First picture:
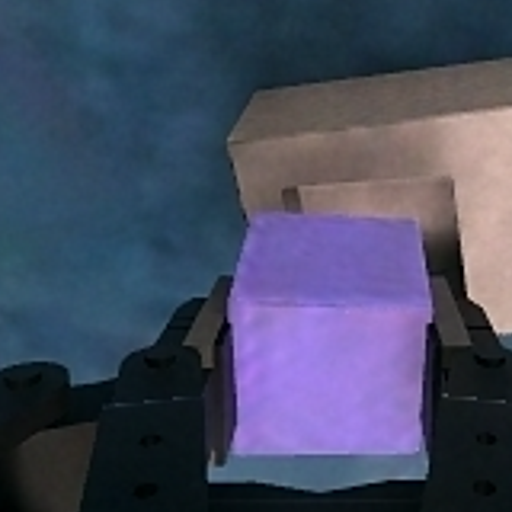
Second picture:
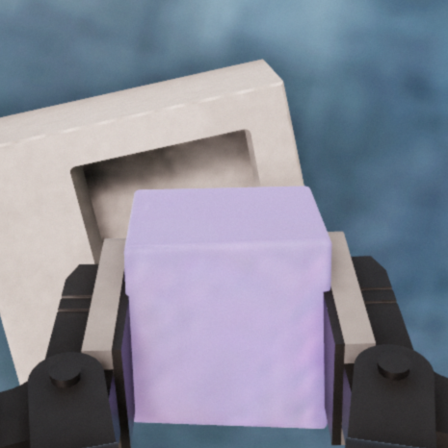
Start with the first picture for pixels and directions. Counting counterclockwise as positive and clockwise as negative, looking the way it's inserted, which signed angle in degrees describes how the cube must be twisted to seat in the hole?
10°
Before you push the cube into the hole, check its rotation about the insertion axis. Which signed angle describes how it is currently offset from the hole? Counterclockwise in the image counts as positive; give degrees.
-10°
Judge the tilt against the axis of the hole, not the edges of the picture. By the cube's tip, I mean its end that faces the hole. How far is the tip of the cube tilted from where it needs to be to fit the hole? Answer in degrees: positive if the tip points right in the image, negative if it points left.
-4°
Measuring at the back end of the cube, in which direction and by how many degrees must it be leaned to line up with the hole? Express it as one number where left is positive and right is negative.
+4°
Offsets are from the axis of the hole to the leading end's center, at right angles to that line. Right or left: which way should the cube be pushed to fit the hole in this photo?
It should be pushed to the right.
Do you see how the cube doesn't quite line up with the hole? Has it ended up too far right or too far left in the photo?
It's ended up too far left.
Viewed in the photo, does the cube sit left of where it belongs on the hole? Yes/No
Yes
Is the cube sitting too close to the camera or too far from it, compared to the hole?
Too close
